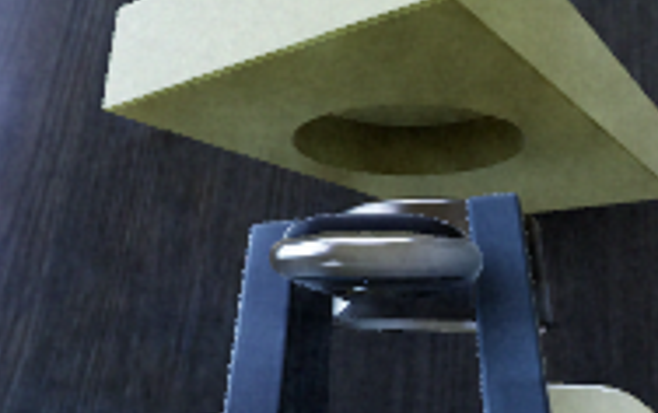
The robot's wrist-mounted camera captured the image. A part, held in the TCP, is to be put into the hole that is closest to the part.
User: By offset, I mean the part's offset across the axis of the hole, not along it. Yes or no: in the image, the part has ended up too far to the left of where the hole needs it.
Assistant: No
